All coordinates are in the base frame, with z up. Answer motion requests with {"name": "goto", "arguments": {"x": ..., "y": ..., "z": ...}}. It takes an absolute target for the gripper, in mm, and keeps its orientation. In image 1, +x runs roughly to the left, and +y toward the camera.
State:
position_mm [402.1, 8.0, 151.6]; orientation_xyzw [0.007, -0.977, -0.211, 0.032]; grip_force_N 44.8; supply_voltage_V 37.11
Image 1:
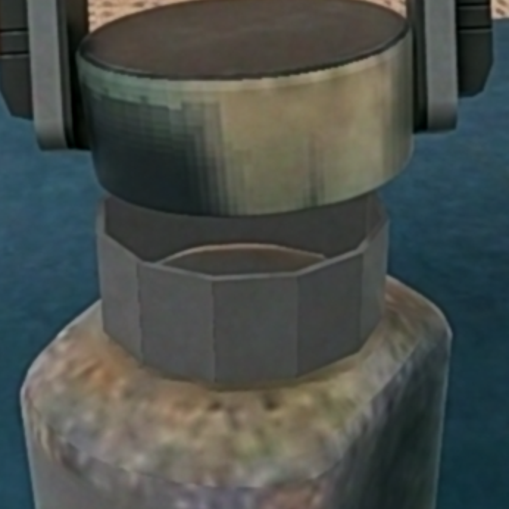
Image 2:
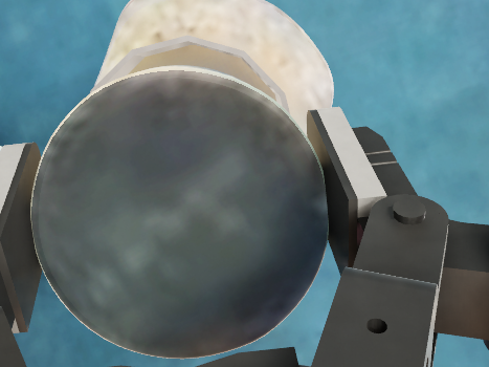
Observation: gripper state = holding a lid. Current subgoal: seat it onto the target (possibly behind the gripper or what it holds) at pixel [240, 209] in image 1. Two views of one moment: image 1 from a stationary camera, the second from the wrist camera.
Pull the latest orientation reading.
[0.007, -0.977, -0.211, 0.032]
